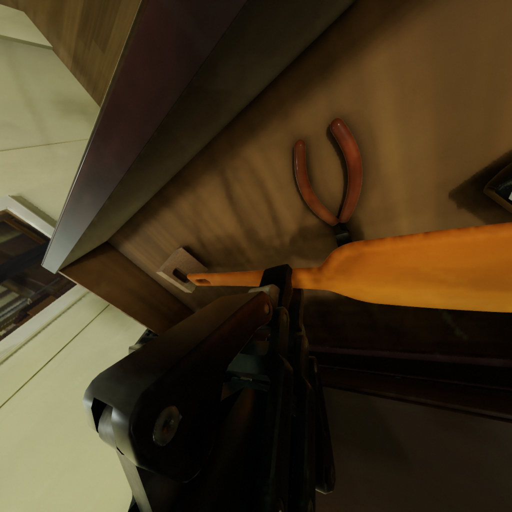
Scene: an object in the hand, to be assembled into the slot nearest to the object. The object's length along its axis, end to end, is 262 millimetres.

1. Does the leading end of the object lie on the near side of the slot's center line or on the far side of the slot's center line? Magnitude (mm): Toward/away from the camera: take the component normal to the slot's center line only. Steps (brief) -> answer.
Leading end at (192, 279), slot at (181, 275)
Gap along the axis ≈ 26.4 mm
Pushed straight in, it lands at (184, 280)
Its miss has a component of 2.8 px to the far side
Scale that way ≈ 0.69 px/mm
Offset = 2.8 / 0.69 = 4.1 mm
Answer: far side, 4.1 mm

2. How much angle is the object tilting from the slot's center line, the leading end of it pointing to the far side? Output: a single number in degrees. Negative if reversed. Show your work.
Leading end at (192, 279)
50 mm back along its center line: (214, 280)
If it were straight, that would be at (212, 279)
The difference has a component of 2.4 px to the far side
At about 0.75 px/mm, that's 2.4 / 0.75 = 3.2 mm
Its tail end leans asin(3.2 / 50) = 4° that way, so its leading end points to the near side
Answer: -4

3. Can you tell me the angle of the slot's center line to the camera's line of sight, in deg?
22 degrees

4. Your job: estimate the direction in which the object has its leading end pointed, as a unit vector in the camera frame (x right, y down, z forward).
[-0.77, 0.09, 0.64]

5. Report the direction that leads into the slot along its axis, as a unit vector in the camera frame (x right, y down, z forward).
[-0.72, 0.11, 0.68]

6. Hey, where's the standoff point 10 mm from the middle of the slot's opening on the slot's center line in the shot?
(184, 275)
